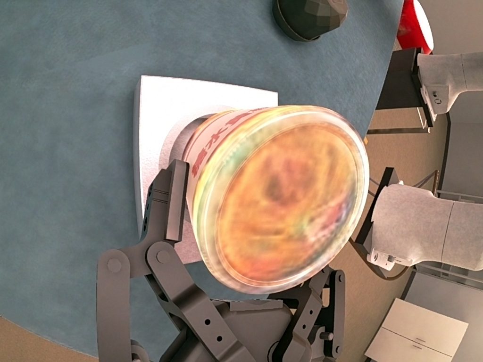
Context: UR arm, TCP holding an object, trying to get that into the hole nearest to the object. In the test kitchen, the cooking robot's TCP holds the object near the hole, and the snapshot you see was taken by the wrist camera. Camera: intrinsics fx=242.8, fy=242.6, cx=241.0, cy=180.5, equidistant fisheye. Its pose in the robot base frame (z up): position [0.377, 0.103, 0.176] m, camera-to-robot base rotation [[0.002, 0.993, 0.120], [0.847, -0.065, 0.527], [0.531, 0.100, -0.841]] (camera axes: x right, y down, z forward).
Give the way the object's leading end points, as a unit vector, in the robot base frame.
[-0.24, 0.12, -0.96]
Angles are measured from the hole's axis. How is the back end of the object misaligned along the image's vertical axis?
Tilted down
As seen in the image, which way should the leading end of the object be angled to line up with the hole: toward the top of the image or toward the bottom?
bottom
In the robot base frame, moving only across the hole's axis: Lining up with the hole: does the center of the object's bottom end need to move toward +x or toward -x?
+x
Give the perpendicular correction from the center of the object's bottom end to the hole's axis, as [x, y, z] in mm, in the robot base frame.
[2.2, 7.1, 0.0]
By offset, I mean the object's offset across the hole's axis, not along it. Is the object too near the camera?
Yes
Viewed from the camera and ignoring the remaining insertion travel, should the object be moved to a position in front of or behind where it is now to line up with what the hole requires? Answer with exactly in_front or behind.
behind
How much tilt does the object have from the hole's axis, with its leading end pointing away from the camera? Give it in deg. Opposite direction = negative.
5
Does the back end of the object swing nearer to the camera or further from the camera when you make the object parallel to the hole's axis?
Further
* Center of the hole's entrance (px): (220, 167)
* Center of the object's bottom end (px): (237, 166)
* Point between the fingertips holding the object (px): (248, 182)
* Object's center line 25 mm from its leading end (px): (255, 179)
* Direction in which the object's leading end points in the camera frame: [-0.41, -0.34, 0.85]
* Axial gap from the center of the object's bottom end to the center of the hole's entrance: 36.8 mm
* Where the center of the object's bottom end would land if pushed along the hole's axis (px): (212, 164)
